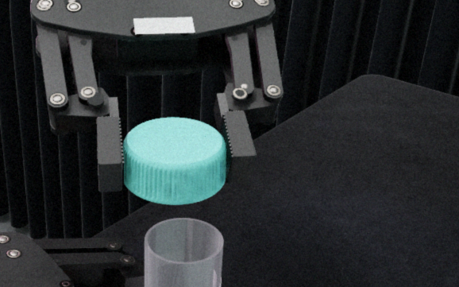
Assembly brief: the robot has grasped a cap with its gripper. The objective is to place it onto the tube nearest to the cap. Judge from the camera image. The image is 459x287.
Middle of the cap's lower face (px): [174, 175]
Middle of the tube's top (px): [184, 239]
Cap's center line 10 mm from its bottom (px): [174, 149]
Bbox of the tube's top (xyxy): [144, 217, 223, 263]
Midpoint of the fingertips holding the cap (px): [178, 179]
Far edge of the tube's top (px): [184, 217]
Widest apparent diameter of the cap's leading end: 103 px
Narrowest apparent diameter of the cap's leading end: 56 px
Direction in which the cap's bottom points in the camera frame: [-0.04, 0.87, 0.48]
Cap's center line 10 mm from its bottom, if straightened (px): [174, 148]
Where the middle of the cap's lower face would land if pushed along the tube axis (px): [172, 242]

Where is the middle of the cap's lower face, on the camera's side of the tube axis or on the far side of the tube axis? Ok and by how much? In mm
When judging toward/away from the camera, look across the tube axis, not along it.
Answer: 2.1 mm to the camera's side

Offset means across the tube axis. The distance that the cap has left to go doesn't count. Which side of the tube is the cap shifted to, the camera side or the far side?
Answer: The camera side, 2.1 mm.

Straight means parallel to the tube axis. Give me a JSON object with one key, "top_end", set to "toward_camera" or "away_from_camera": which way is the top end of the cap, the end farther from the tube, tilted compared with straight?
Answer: {"top_end": "toward_camera"}

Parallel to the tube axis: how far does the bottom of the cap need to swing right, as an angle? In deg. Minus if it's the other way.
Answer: 0.2
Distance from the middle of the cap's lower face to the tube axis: 4.5 mm
